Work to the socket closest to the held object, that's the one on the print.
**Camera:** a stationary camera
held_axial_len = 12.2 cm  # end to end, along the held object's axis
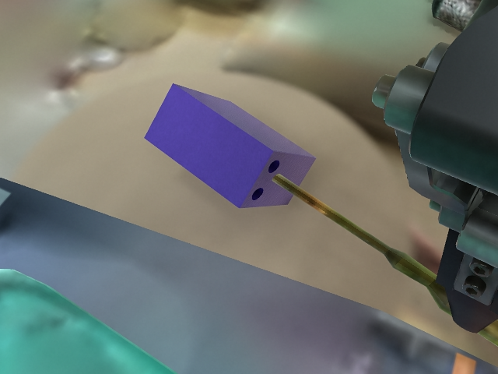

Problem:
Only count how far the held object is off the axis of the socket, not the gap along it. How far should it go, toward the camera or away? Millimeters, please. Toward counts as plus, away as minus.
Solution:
-2.0 mm

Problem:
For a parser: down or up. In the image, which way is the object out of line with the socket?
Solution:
down

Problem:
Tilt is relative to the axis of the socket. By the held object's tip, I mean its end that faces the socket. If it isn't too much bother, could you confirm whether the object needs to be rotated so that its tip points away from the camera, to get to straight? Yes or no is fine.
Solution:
Yes
